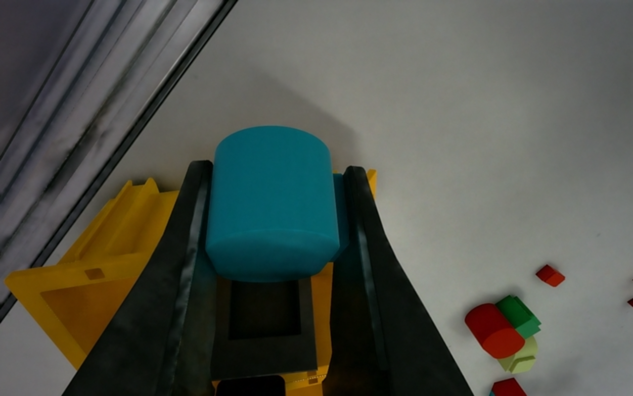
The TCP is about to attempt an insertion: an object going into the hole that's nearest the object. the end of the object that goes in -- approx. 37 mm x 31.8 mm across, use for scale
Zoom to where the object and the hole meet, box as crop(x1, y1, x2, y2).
crop(60, 66, 390, 396)
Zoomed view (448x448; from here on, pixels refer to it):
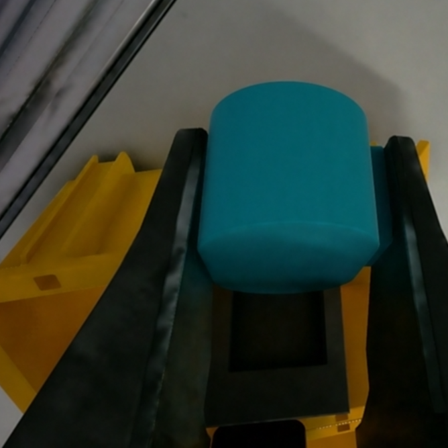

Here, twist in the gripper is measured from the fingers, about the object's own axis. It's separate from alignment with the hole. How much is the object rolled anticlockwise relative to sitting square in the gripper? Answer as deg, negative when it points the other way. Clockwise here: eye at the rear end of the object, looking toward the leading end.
1

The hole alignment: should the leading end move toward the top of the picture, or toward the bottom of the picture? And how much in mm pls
13.1 mm down

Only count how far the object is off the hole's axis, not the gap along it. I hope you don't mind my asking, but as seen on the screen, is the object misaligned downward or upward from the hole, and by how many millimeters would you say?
Upward, 13.1 mm

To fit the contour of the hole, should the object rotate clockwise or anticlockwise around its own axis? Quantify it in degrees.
1° anticlockwise

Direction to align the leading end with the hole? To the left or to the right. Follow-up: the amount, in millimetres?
1.8 mm right

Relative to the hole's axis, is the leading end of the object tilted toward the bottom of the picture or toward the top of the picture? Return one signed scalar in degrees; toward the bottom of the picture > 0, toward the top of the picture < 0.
-3

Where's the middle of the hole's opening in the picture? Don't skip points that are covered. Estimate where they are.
[278, 323]

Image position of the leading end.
[284, 244]

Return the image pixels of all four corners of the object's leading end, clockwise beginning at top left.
[262, 200], [306, 200], [308, 293], [259, 294]

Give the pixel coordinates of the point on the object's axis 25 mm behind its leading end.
[287, 217]

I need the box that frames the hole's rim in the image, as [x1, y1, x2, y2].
[227, 280, 327, 372]

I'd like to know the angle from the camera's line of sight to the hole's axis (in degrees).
10

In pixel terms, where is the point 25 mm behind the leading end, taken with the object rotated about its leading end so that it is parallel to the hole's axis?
[288, 213]

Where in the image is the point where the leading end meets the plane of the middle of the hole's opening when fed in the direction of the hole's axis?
[277, 293]

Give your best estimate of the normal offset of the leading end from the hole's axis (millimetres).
13.2
